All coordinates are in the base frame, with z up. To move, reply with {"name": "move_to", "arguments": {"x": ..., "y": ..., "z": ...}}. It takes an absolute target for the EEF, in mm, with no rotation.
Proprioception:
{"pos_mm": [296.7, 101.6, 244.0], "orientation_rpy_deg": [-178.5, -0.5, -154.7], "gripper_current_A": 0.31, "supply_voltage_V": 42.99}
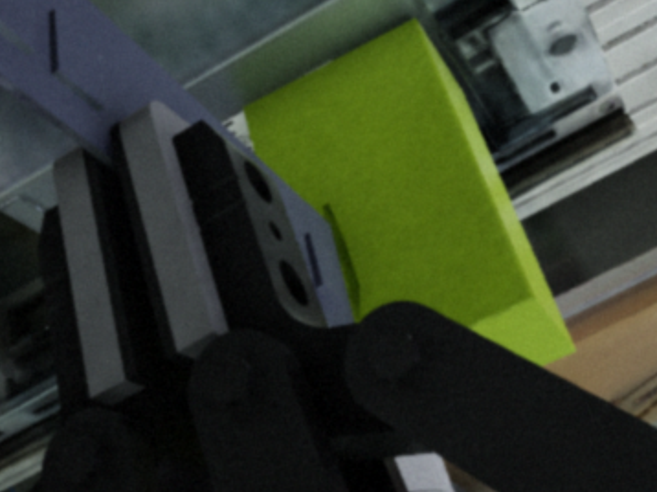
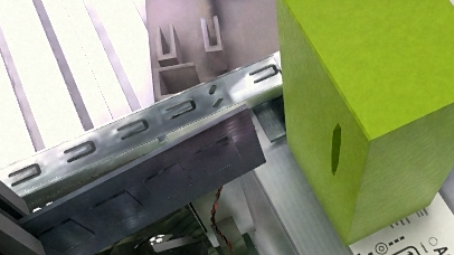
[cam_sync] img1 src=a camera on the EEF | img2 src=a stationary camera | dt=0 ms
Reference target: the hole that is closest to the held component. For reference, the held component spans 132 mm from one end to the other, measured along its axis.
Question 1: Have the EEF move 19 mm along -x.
{"name": "move_to", "arguments": {"x": 277.7, "y": 101.6, "z": 244.0}}
